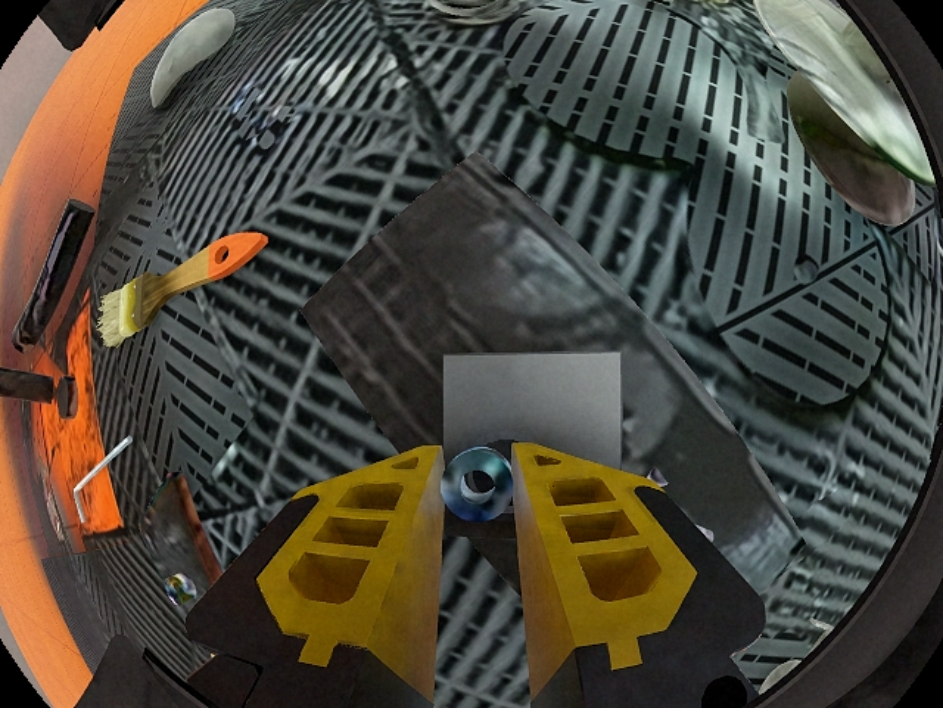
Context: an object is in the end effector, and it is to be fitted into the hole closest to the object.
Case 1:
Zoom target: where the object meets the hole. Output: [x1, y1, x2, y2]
[390, 360, 580, 550]
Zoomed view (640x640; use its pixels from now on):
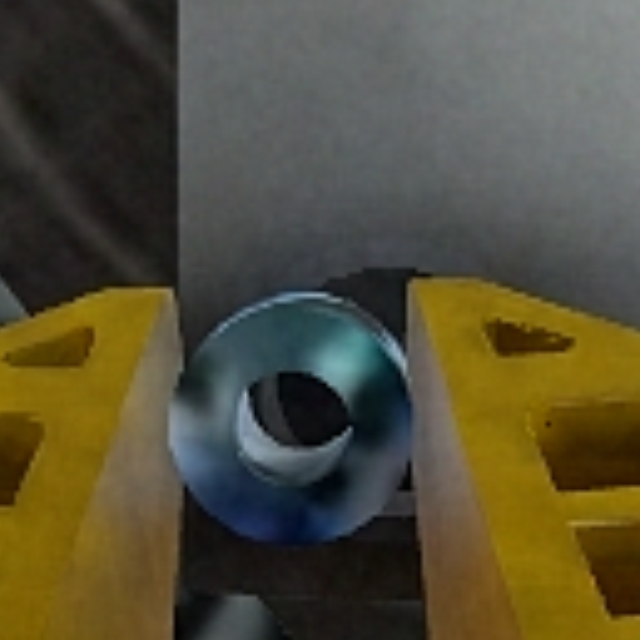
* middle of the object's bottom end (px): [303, 396]
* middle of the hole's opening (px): [388, 395]
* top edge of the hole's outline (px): [389, 266]
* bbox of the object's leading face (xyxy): [196, 291, 411, 498]
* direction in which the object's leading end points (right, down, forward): [0.09, 0.14, 0.99]
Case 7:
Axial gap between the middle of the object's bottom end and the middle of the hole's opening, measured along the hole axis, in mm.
Can't tell exactly when looking along the axis: roughly 0 to 10 mm. A look from the side would settle it.
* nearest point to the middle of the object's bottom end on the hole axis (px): [379, 418]
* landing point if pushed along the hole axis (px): [317, 375]
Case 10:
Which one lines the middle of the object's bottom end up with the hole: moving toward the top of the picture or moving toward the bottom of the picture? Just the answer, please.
down
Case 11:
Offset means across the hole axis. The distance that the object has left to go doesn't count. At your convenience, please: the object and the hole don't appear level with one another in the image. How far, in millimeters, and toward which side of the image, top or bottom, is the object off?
Toward the top, 1.7 mm
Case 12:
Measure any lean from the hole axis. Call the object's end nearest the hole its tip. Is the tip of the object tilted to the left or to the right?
The tip is tilted to the left.
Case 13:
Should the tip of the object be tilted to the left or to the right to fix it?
The tip should be tilted to the right.
